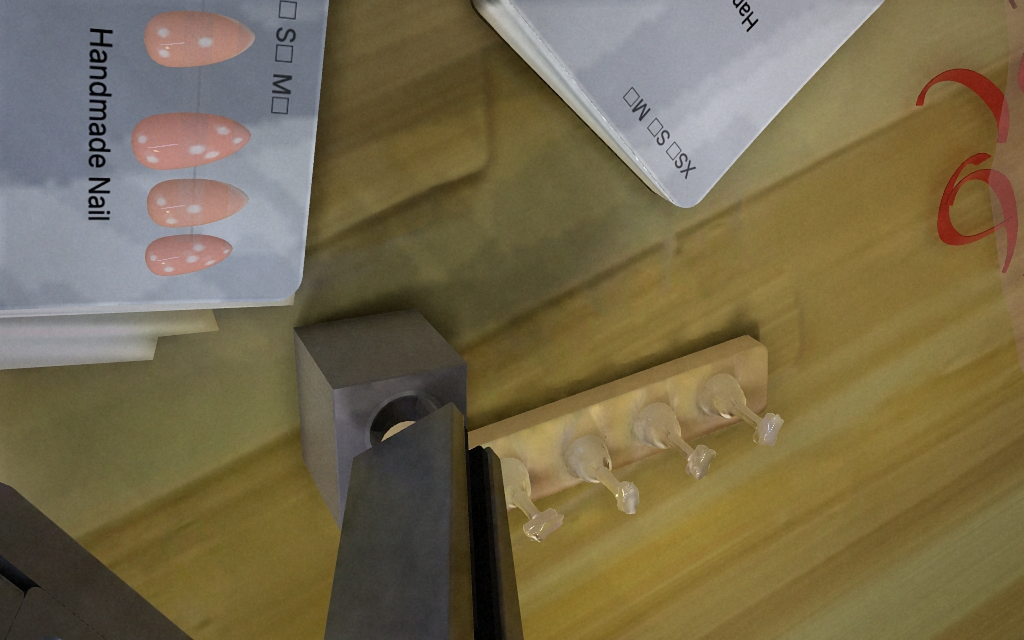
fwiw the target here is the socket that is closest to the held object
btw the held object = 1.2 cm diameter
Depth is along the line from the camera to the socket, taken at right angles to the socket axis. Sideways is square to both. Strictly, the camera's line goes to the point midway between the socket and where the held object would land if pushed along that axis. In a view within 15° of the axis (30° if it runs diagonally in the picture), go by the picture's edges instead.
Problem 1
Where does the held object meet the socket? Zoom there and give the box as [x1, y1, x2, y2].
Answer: [310, 350, 480, 520]
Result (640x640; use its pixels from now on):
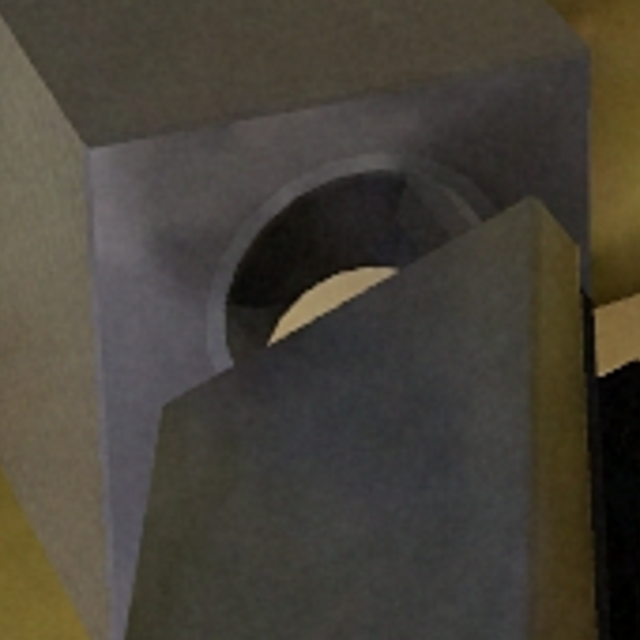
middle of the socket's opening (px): (360, 298)
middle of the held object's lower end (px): (361, 375)
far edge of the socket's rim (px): (427, 392)
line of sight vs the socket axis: 35°
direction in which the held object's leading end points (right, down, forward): [-0.50, -0.18, 0.85]
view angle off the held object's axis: 30°
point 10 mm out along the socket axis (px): (424, 386)
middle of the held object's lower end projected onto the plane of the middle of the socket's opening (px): (332, 333)

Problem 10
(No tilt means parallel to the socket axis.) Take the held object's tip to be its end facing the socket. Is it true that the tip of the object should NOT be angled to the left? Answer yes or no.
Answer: yes

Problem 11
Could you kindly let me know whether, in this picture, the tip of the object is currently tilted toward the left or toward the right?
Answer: The tip is tilted toward the left.

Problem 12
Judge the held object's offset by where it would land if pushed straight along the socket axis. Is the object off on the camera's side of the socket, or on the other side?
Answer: the other side

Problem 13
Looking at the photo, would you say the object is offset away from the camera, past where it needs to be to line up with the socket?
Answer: Yes

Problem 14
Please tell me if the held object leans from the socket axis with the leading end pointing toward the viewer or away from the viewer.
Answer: away

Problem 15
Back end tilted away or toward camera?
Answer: toward

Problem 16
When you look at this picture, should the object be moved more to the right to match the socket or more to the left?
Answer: right

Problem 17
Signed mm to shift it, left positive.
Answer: -2 mm
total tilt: 12°
